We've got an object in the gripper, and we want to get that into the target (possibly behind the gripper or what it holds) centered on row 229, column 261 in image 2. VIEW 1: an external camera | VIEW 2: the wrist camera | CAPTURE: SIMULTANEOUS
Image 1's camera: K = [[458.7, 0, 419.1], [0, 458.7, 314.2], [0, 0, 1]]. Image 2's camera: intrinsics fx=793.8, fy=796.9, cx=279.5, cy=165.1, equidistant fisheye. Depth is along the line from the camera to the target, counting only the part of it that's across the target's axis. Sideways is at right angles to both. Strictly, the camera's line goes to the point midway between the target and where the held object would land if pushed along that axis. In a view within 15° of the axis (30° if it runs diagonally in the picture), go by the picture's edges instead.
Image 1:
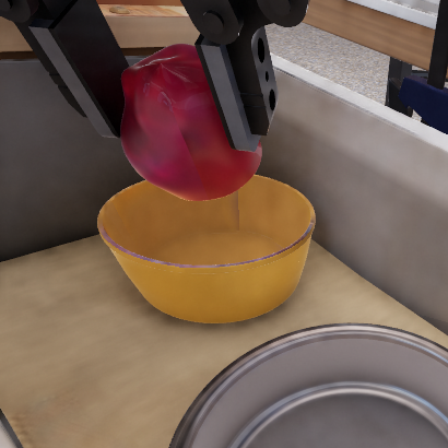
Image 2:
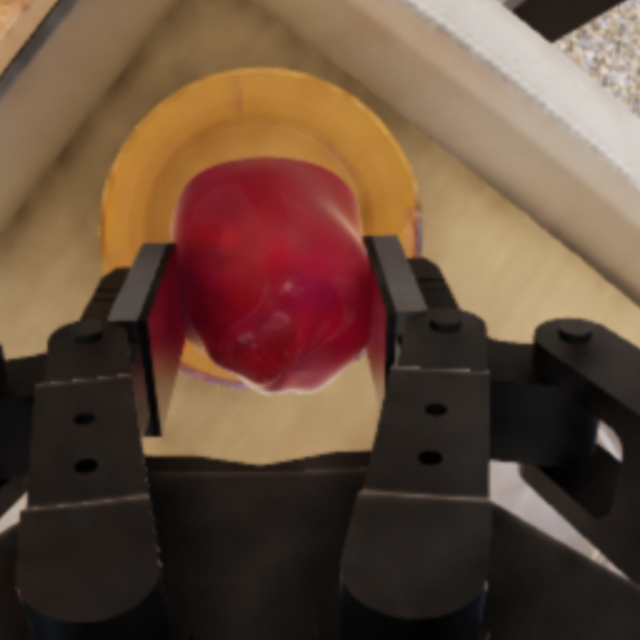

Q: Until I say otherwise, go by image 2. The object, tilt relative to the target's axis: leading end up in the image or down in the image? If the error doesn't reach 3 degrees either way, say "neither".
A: Up
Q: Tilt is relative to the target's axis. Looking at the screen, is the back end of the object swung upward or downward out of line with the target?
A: downward
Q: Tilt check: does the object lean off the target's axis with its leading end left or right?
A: Left
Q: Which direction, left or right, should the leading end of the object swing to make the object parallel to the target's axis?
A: Right
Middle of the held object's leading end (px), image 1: [203, 152]
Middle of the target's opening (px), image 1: [214, 212]
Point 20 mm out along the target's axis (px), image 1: [207, 166]
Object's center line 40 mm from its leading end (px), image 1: [169, 69]
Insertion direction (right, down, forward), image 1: [-0.16, 0.75, 0.64]
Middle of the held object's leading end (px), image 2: [263, 235]
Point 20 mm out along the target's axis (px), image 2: [265, 230]
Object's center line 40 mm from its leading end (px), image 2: [293, 356]
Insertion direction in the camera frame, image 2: [-0.06, 0.08, 1.00]
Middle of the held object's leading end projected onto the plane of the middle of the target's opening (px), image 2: [259, 234]
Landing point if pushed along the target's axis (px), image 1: [211, 213]
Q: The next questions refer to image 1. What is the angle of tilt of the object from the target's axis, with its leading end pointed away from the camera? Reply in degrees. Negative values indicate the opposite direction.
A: 31
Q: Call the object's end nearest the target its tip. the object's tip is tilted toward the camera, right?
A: no
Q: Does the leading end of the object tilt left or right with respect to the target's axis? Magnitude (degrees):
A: Right, 9 degrees
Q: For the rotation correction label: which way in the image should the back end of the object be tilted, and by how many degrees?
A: Right, 9°
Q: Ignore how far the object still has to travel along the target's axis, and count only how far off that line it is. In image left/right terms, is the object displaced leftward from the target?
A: Yes
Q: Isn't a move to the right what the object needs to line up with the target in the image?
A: Yes
